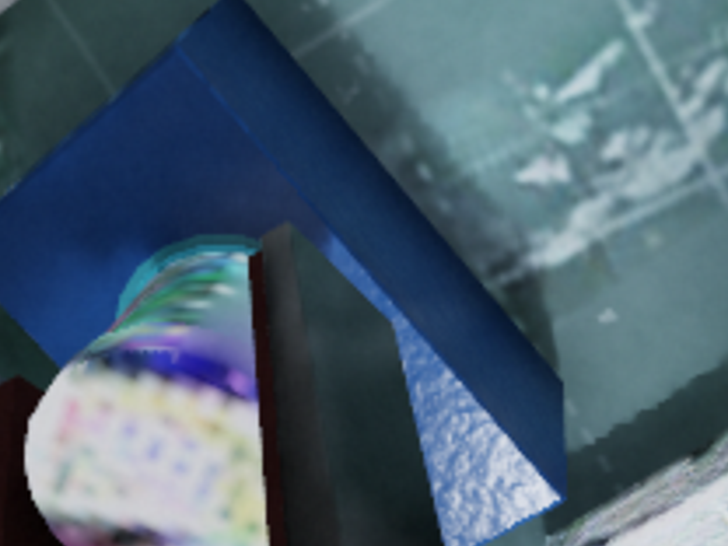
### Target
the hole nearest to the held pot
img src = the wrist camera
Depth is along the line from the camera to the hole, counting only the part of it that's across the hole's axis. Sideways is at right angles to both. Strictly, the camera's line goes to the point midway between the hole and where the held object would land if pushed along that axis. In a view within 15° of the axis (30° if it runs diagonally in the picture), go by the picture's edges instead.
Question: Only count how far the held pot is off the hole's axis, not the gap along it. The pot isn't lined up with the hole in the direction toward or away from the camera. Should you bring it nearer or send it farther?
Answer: Farther
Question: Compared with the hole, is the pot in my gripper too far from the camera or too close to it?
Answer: It's too close to the camera.
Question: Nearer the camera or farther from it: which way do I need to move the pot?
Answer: Farther from it.
